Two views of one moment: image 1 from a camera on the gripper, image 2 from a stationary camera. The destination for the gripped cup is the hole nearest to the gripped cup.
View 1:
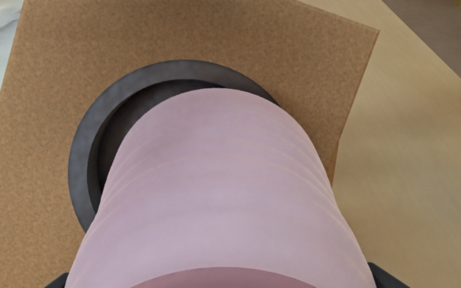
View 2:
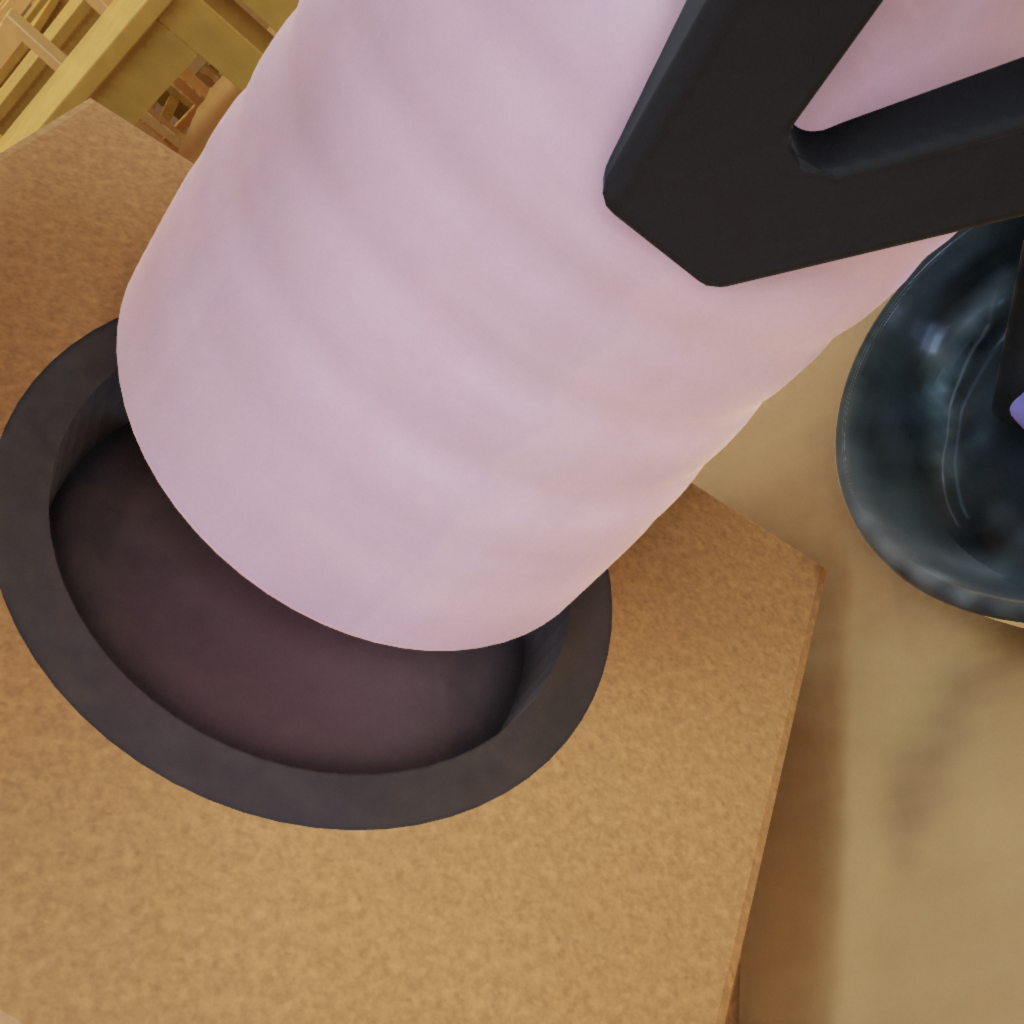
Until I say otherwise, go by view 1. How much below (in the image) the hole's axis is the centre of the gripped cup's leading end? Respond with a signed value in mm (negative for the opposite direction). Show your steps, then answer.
Leading end at (217, 191), hole at (186, 178)
Gap along the axis ≈ 14.6 mm
Pushed straight in, it lands at (216, 181)
Its miss has a component of 3.7 px toward the bottom of the picture
Scale that way ≈ 2.44 px/mm
Offset = 3.7 / 2.44 = 1.5 mm
Answer: +1.5

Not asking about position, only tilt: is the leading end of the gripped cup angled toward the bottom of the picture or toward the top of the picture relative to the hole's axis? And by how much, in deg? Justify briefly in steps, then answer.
Leading end at (217, 191)
50 mm back along its center line: (214, 263)
If it were straight, that would be at (221, 240)
The difference has a component of 23.3 px toward the bottom of the picture
At about 3.52 px/mm, that's 23.3 / 3.52 = 6.6 mm
Its back end leans asin(6.6 / 50) = 8° that way, so its leading end points toward the top of the picture
Answer: up, 8°

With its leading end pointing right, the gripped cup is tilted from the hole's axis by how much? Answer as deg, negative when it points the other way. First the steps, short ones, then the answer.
Leading end at (217, 191)
50 mm back along its center line: (214, 263)
If it were straight, that would be at (221, 240)
The difference has a component of 7.1 px left
At about 3.72 px/mm, that's 7.1 / 3.72 = 1.9 mm
Its back end leans asin(1.9 / 50) = 2° that way, so its leading end points right
Answer: +2
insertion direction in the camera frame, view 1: [-0.05, -0.17, 0.98]
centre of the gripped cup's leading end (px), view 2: (386, 408)
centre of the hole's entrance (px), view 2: (333, 523)
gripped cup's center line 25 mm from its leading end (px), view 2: (472, 301)
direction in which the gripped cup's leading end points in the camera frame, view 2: [-0.52, 0.49, 0.70]
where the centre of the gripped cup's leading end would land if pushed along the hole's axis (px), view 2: (355, 467)
